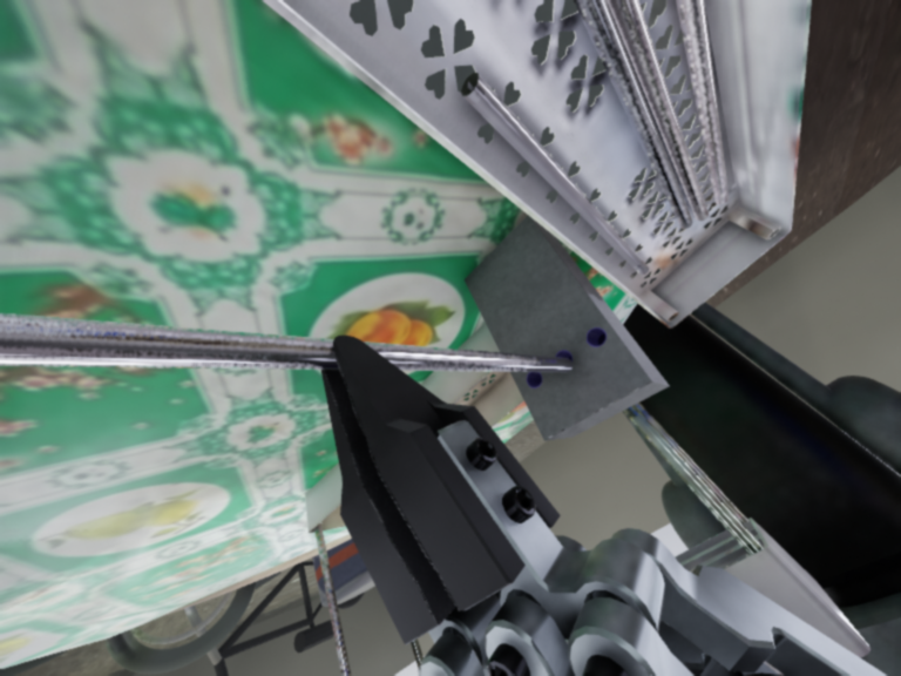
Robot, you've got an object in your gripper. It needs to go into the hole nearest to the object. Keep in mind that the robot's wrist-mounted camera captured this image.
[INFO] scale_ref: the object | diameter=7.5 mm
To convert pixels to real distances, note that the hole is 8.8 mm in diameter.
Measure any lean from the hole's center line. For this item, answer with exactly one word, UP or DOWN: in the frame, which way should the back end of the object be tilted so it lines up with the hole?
UP
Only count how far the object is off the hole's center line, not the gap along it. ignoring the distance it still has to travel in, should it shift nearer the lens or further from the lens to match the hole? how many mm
further from the lens, 4 mm
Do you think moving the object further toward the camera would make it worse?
Yes
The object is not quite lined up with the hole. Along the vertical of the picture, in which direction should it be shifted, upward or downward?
Upward
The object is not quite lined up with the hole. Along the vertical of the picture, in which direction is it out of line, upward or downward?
Downward
